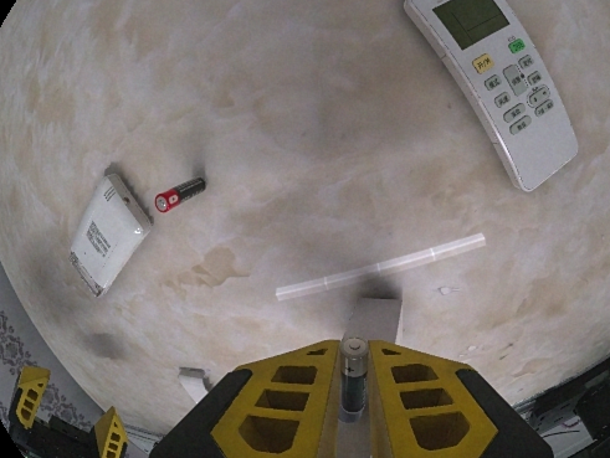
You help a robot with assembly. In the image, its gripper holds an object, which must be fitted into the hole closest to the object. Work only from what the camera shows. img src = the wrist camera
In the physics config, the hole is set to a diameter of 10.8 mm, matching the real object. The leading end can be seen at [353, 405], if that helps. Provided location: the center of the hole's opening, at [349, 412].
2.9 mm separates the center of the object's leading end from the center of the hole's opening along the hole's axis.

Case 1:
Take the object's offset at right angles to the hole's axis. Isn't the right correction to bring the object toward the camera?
Yes
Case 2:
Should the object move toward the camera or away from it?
toward
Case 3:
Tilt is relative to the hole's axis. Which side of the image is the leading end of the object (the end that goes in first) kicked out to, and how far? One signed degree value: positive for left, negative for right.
5°
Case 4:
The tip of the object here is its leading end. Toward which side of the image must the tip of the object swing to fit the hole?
Right
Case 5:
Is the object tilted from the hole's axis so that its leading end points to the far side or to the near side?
far side
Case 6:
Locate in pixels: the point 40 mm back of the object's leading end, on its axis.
[354, 351]
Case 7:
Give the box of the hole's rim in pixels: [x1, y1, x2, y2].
[336, 403, 361, 422]
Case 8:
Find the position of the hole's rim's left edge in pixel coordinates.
[336, 414]
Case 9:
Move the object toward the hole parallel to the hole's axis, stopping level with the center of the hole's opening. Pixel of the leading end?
[353, 408]
